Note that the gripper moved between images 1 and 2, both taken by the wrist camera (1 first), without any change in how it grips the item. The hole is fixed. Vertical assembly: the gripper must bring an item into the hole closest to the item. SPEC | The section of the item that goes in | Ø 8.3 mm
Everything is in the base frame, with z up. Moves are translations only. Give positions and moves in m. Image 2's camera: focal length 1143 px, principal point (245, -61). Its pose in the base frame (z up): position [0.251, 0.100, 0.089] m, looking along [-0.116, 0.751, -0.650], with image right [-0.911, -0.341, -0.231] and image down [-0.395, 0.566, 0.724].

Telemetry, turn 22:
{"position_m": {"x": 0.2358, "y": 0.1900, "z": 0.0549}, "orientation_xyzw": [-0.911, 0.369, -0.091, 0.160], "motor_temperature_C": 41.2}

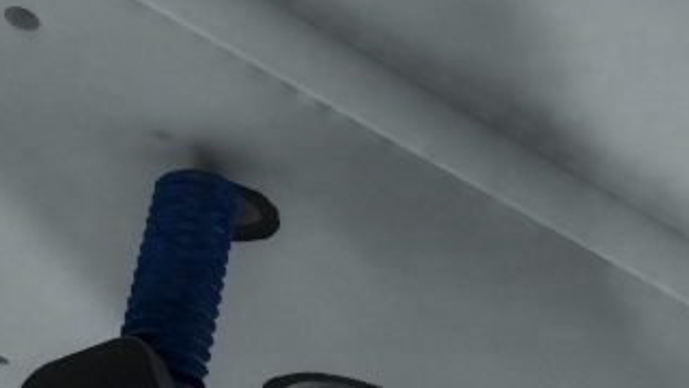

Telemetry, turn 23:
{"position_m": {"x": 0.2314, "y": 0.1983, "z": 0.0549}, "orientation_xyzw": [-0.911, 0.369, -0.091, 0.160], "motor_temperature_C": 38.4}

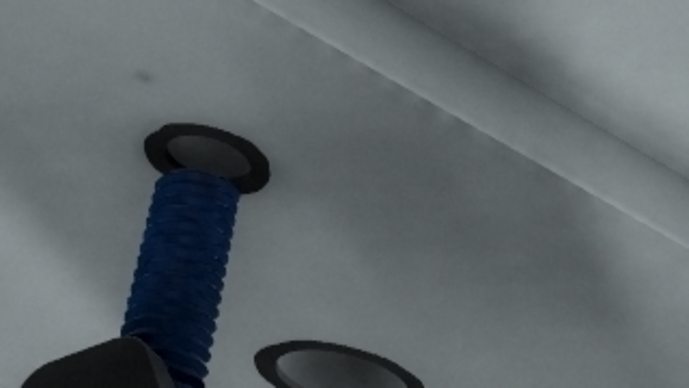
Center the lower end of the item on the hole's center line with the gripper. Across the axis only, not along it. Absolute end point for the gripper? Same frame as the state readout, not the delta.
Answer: {"x": 0.2312, "y": 0.1988, "z": 0.0549}

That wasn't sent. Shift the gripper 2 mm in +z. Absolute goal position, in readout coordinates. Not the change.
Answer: {"x": 0.2314, "y": 0.1983, "z": 0.0569}

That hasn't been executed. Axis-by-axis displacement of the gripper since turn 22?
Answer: {"x": -0.0044, "y": 0.0083, "z": 0.0000}
